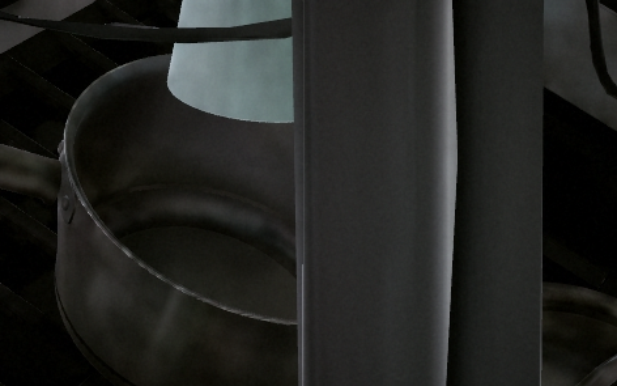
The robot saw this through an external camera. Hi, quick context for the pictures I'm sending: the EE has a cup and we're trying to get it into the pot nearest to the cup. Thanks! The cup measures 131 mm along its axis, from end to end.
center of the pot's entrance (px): (261, 177)
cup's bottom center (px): (259, 89)
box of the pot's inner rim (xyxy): [72, 56, 440, 320]
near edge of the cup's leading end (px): (239, 120)
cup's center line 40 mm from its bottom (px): (265, 10)
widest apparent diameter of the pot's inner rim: 386 px
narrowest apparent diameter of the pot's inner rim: 236 px
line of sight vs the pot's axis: 52°
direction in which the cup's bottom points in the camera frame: [-0.10, 0.90, 0.42]
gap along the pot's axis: 28.7 mm
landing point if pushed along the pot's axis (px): (242, 133)

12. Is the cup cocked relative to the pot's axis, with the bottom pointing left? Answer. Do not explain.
no

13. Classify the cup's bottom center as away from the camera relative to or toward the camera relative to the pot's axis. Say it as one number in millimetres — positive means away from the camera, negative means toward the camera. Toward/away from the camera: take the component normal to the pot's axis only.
27.4

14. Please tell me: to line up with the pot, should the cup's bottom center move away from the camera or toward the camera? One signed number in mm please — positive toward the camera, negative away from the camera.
27.4

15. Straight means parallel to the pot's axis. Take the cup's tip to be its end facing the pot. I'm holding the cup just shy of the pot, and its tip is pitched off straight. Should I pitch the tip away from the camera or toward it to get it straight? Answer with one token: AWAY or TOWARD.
AWAY

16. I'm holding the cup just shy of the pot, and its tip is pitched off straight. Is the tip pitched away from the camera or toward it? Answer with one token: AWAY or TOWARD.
TOWARD
